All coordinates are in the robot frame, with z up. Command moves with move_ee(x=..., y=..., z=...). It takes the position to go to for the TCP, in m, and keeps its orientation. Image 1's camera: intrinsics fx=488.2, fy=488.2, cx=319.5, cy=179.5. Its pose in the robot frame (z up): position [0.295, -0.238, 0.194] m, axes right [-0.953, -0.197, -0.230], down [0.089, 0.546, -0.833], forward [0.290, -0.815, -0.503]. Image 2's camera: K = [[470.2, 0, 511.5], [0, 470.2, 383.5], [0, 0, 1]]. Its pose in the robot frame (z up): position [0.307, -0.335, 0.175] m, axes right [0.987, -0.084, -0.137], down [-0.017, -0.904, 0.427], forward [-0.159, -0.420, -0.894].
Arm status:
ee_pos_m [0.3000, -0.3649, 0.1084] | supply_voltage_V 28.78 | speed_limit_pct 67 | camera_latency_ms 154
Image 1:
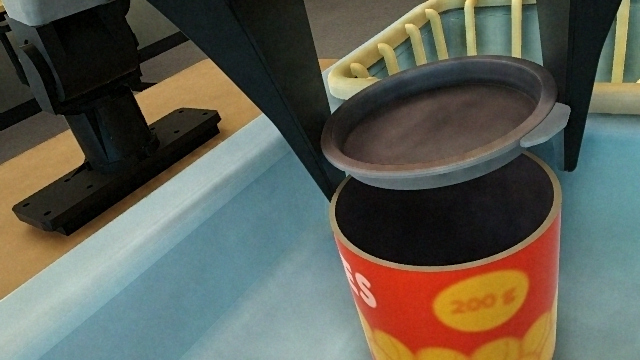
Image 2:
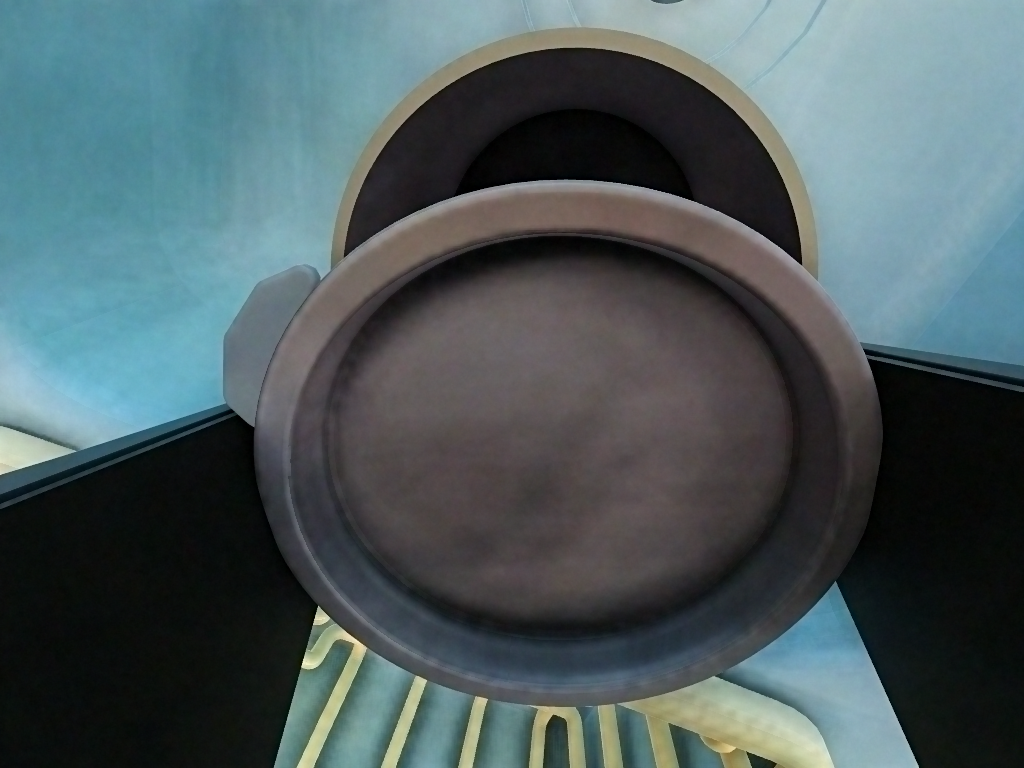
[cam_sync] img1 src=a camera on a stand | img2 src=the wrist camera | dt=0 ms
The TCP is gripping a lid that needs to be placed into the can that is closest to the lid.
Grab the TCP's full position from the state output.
[0.3000, -0.3649, 0.1084]
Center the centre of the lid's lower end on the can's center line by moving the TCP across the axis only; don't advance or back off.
move_ee(x=0.3006, y=-0.3488, z=0.1084)
